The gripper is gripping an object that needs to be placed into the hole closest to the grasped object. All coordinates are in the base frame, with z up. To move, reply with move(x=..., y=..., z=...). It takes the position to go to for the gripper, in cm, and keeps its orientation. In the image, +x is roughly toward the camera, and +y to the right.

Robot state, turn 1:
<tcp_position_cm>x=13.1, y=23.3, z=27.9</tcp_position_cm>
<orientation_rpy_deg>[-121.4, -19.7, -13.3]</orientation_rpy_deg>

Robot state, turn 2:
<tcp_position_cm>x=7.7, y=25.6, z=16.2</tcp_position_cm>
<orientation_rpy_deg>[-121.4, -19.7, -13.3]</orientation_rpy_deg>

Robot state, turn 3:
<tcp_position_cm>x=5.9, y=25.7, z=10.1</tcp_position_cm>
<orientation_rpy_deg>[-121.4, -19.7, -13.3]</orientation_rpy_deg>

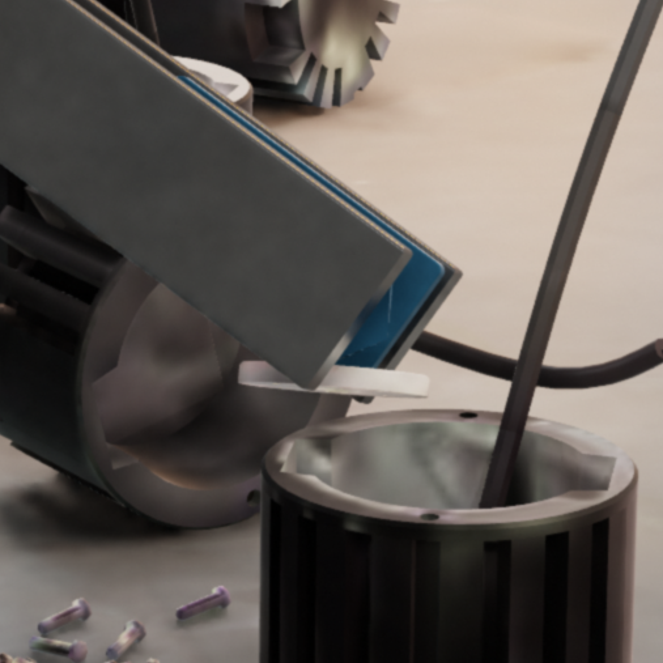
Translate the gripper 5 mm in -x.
move(x=5.4, y=25.7, z=10.1)
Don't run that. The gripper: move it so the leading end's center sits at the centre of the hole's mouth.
move(x=6.2, y=27.3, z=9.2)
